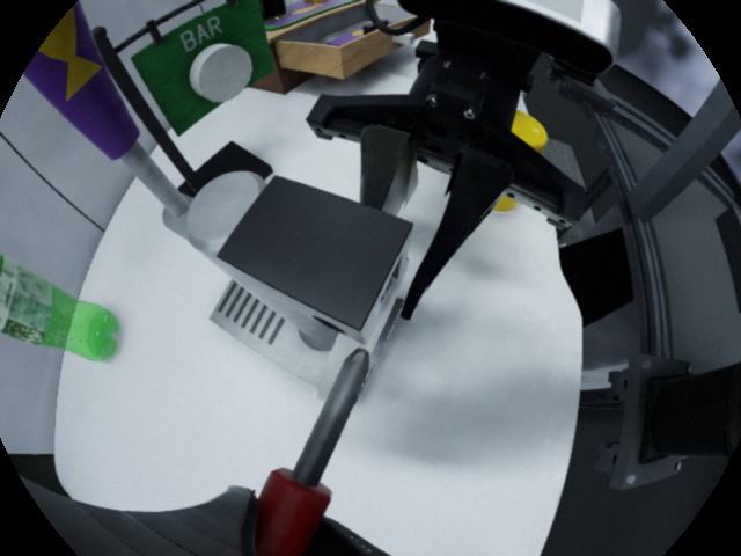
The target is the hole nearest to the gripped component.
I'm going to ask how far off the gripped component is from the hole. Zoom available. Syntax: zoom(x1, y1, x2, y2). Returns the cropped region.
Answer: zoom(240, 260, 440, 460)
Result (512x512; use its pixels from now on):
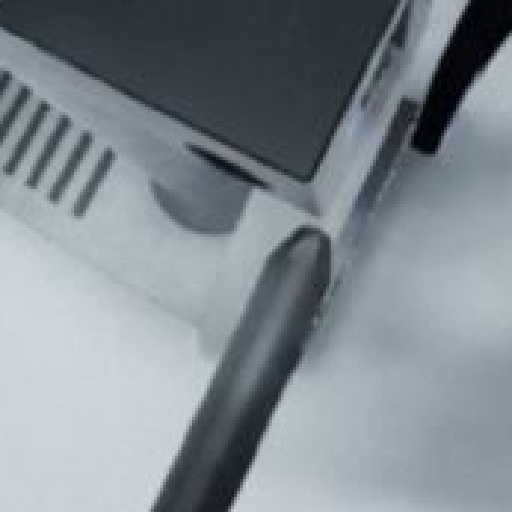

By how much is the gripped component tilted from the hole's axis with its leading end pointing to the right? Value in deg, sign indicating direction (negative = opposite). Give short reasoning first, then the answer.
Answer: Leading end at [316, 232]
20 mm back along its center line: [229, 428]
If it were straight, that would be at [221, 419]
The difference has a component of 7.4 px to the right
At about 11.17 px/mm, that's 7.4 / 11.17 = 0.7 mm
Its rear end leans asin(0.7 / 20) = 2° that way, so its leading end points to the left
Final answer: -2

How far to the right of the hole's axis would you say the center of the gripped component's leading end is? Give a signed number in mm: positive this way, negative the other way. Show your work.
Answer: Leading end at [316, 232], hole at [231, 164]
Gap along the axis ≈ 1.7 mm
Pushed straight in, it lands at [324, 215]
Its miss has a component of 107.0 px to the right
Scale that way ≈ 10.89 px/mm
Offset = 107.0 / 10.89 = 9.8 mm
Final answer: +9.8

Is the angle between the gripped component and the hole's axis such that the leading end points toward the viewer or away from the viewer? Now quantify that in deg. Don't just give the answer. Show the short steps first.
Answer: If it were straight, the gripped component would be seen about 85° from end-on
It's seen about 74° from end-on
Its rear end leans 85 - 74 = 11° toward the viewer, so its leading end points away from the viewer
Final answer: 11° away
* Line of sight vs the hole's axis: 84°
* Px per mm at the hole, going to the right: 11.1
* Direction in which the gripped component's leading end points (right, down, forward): [0.37, -0.78, 0.50]
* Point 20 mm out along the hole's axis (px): [129, 359]
